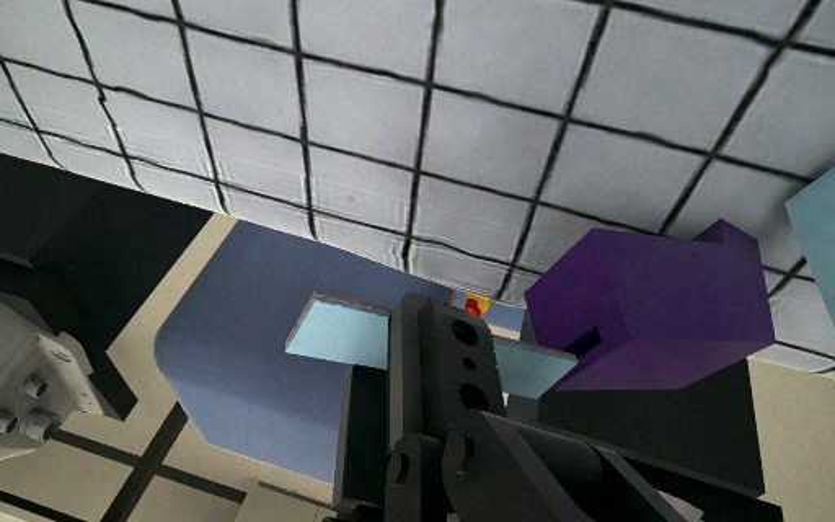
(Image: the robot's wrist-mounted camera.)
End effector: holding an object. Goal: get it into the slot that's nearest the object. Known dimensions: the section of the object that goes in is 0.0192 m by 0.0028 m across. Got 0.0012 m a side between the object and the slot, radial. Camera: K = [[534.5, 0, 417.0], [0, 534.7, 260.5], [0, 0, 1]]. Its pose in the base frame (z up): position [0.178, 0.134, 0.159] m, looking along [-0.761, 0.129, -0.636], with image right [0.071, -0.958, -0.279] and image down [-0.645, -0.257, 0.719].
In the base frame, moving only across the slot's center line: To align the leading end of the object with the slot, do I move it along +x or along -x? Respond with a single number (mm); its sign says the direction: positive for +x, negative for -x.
3.2

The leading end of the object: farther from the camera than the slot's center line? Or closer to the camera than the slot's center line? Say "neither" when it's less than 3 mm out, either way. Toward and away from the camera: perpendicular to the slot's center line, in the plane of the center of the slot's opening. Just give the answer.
neither

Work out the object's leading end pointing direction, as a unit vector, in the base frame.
[-0.43, -0.84, -0.33]

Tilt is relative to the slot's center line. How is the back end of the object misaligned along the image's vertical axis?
Tilted up

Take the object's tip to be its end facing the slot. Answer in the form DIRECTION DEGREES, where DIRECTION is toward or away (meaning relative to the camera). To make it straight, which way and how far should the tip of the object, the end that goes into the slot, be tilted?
toward 5

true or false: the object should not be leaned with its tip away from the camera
true

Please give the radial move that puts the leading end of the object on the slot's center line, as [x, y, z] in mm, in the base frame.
[3.2, 2.7, -7.1]

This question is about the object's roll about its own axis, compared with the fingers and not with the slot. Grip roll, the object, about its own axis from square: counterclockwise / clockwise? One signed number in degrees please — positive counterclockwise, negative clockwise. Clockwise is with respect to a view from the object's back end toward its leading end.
0

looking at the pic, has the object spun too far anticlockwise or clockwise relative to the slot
anticlockwise

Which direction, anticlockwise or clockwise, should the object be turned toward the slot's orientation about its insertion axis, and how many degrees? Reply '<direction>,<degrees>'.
clockwise,12

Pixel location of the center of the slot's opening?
(576, 349)

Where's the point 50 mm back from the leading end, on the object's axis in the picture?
(401, 344)

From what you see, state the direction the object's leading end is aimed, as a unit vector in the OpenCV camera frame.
[0.87, 0.26, 0.43]

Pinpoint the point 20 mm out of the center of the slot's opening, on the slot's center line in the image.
(519, 347)

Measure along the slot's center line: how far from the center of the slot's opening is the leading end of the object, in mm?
8.9 mm

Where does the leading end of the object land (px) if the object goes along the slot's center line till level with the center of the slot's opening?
(580, 377)
